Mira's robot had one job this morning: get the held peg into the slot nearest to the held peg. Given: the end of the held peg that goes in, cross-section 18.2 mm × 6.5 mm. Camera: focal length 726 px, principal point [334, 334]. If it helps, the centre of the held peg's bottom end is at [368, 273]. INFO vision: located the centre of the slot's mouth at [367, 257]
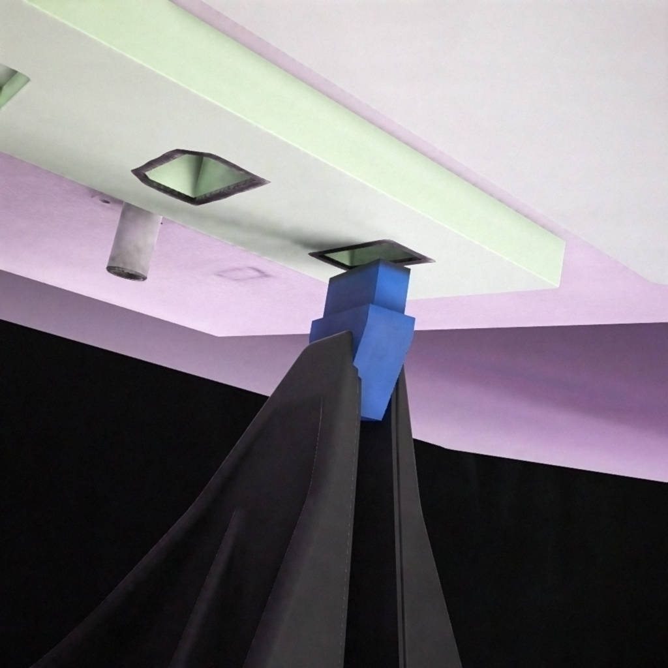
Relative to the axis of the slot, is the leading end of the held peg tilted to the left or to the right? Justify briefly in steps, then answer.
Leading end at [368, 273]
10 mm back along its center line: [359, 326]
If it were straight, that would be at [357, 326]
The difference has a component of 2.0 px to the right
At about 5.57 px/mm, that's 2.0 / 5.57 = 0.4 mm
Its tail end leans asin(0.4 / 10) = 2° that way, so its leading end points to the left
Final answer: Left
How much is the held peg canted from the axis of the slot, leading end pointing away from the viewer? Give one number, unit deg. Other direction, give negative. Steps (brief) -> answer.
If it were straight, the held peg would be seen about 74° from end-on
It's seen about 72° from end-on
Its tail end leans 74 - 72 = 2° toward the viewer, so its leading end points away from the viewer
Final answer: 2
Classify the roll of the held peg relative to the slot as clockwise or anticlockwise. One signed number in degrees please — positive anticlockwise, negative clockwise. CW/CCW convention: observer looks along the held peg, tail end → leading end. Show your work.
Across its leading end, its midline runs from [353, 268] to [383, 278]
Matched to the slot, that would run from [355, 268] to [380, 279]
So it's rolled about 11° anticlockwise
Final answer: 11
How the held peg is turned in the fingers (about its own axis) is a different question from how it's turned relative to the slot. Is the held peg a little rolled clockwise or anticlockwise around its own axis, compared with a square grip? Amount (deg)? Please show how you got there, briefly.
Across its leading end, its midline runs from [353, 268] to [383, 278]
Square in the fingers, that would run from [355, 267] to [380, 279]
So it's rolled about 14° anticlockwise
Final answer: Anticlockwise, 14 degrees
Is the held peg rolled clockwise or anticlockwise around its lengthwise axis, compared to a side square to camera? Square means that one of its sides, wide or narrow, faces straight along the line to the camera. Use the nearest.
Clockwise
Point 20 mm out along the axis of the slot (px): [347, 363]
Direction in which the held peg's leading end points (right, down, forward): [0.16, -0.96, 0.22]
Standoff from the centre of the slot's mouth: 3.0 mm
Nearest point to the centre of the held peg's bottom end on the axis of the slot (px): [364, 273]
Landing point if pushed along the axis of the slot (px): [371, 257]
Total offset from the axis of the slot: 0.6 mm
